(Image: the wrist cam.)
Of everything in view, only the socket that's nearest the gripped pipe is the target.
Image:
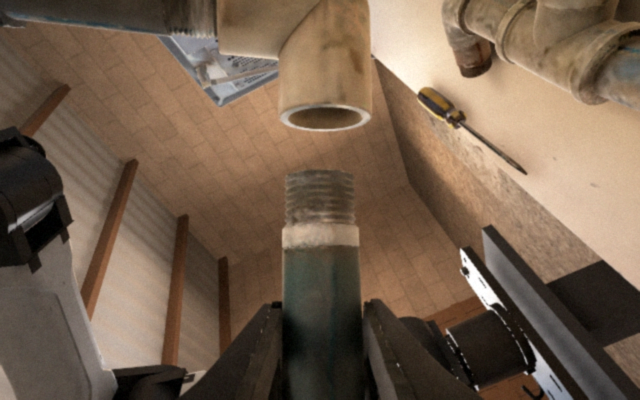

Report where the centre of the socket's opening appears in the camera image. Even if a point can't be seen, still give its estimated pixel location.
[325, 119]

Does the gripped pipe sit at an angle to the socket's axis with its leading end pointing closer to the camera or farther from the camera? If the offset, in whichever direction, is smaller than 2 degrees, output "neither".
farther

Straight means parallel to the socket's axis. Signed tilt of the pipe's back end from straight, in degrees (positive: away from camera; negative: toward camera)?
-7°

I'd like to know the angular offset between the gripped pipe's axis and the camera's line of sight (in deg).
75 degrees

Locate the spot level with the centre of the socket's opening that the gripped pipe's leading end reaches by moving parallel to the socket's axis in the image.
[319, 117]

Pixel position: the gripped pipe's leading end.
[319, 178]

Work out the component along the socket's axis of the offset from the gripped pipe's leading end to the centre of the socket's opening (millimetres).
17.6 mm

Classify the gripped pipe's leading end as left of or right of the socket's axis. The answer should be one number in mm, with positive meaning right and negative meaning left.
-1.8

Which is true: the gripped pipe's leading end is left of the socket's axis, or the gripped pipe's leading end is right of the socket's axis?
left

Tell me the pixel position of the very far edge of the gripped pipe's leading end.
[319, 186]

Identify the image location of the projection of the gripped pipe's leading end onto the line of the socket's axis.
[325, 178]

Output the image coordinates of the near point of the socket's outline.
[325, 107]
